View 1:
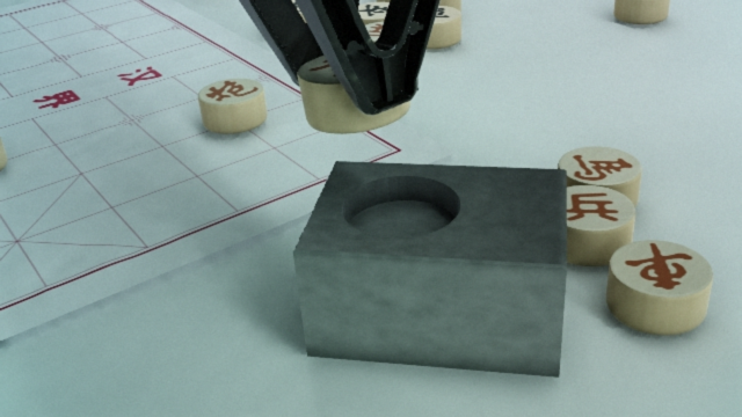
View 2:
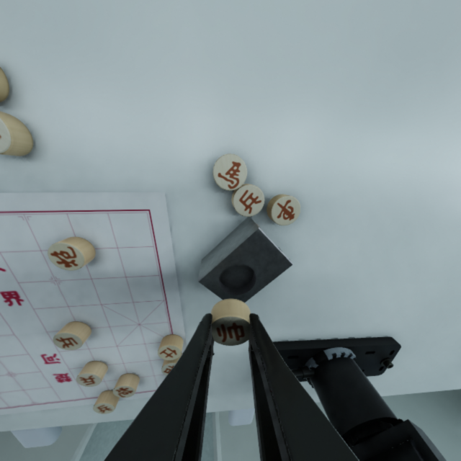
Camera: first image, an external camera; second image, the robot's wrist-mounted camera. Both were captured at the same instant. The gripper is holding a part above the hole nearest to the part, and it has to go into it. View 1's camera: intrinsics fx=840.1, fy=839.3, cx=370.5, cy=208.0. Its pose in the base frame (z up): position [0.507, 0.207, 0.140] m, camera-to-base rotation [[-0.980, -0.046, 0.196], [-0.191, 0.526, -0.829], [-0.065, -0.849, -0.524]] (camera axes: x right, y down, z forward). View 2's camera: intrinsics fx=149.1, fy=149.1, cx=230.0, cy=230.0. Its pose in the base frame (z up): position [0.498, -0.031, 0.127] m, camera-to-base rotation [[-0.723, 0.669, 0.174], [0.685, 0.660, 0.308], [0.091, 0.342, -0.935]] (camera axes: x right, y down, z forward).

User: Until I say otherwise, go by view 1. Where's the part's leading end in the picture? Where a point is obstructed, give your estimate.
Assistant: (359, 113)
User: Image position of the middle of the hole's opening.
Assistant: (400, 205)
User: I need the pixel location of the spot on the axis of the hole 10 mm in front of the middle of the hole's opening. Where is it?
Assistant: (399, 169)
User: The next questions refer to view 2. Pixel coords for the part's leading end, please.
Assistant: (230, 312)
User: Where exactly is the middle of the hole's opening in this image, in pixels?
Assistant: (237, 280)
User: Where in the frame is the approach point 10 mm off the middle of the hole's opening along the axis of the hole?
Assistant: (239, 289)
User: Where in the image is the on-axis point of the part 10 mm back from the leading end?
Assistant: (230, 328)
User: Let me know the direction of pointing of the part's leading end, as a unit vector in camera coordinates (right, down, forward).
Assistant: [0.00, -0.38, 0.92]
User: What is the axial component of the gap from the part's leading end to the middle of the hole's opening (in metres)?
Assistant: 0.0239 m
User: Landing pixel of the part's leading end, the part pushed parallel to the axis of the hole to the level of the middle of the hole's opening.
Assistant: (227, 286)
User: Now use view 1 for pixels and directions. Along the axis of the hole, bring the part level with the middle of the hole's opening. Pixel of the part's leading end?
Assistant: (365, 200)
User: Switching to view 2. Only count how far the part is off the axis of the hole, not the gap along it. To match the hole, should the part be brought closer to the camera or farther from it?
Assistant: Closer
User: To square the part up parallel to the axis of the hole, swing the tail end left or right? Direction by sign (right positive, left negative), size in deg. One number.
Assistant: 5
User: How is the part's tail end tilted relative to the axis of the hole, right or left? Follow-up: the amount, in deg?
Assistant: left, 5°
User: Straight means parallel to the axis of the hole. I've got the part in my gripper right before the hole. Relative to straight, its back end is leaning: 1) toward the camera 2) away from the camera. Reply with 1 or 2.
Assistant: 2
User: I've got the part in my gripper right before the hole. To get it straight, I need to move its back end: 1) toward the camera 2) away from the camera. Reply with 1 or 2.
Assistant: 1
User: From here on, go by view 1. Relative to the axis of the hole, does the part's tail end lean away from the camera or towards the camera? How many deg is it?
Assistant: away, 3°
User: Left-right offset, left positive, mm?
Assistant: 8.6 mm
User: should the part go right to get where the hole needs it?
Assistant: yes
